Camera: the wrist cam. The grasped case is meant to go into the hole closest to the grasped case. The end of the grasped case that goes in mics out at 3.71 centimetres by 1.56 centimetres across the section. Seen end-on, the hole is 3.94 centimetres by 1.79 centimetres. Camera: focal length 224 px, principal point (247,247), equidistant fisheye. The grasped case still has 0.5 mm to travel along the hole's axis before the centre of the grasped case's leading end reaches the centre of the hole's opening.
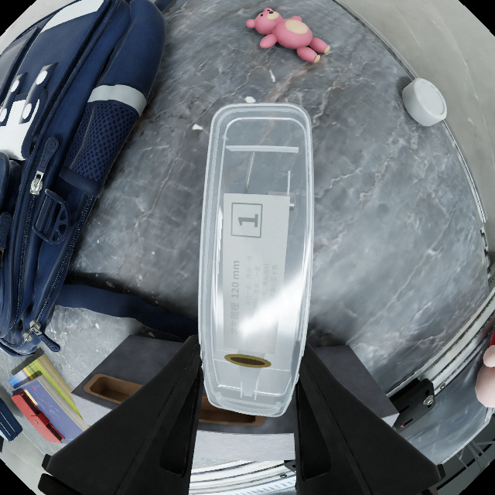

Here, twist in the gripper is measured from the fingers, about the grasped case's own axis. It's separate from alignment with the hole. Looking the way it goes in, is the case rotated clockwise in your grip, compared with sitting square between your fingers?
Yes

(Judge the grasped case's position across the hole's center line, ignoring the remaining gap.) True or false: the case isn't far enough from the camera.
True

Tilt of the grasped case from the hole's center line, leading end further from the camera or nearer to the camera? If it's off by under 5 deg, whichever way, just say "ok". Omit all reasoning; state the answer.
further

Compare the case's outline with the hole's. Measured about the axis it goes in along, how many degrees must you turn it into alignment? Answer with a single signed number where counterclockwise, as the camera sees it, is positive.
+10 degrees

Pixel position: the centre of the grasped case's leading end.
(247,412)

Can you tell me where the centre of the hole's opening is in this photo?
(221,410)

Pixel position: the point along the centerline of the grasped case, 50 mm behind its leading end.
(251,350)

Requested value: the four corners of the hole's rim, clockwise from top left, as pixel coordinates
(191,396), (256,401), (256,423), (184,416)

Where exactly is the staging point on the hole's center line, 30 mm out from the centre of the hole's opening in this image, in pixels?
(220,371)

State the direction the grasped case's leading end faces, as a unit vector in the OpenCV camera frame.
[-0.04, 0.96, 0.27]

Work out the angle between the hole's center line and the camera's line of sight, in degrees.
42 deg

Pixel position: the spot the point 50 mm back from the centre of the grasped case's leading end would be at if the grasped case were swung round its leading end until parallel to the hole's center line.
(250,340)

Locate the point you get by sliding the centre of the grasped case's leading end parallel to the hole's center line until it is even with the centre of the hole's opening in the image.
(247,412)
